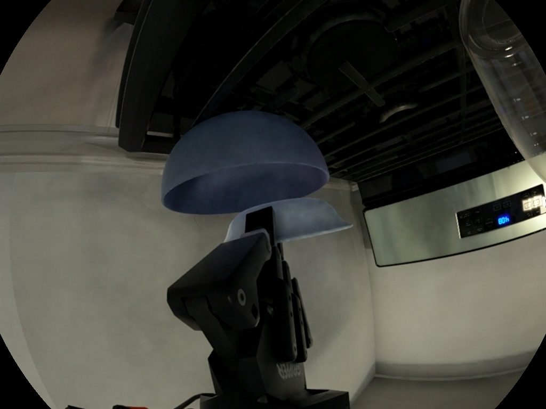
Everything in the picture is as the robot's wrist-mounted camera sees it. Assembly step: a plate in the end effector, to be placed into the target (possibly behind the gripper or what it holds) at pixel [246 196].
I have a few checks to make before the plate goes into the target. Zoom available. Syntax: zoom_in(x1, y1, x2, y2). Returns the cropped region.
zoom_in(90, 30, 430, 370)
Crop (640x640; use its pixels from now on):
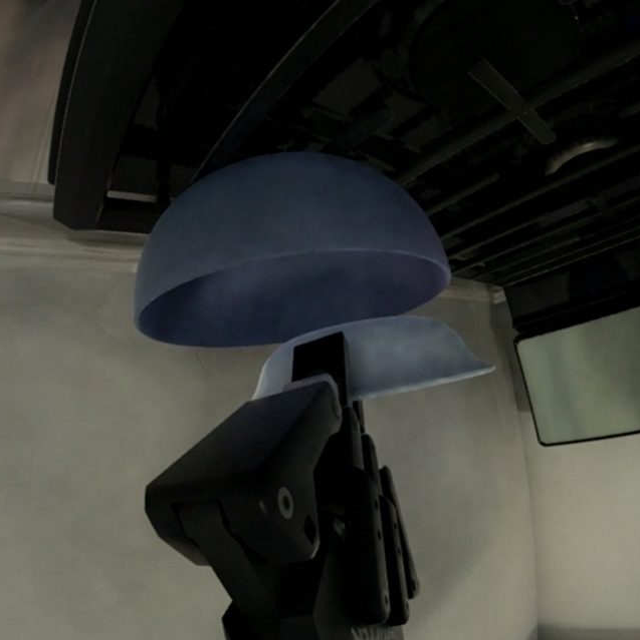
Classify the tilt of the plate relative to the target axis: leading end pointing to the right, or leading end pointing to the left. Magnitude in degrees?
0 degrees
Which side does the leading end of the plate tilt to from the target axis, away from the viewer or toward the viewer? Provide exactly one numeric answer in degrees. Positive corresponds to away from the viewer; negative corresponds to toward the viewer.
-2
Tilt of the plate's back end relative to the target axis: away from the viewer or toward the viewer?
away
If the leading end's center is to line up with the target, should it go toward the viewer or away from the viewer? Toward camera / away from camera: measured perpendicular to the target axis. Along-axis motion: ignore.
toward
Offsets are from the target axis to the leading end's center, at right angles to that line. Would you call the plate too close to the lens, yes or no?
No
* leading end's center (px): (355, 330)
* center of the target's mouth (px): (294, 313)
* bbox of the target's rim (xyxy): [137, 251, 446, 345]
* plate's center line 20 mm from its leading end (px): (362, 367)
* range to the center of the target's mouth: 21.0 cm
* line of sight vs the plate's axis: 82 degrees
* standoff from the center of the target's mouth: 14.0 mm
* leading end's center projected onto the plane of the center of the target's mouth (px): (351, 306)
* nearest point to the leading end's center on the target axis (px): (298, 338)
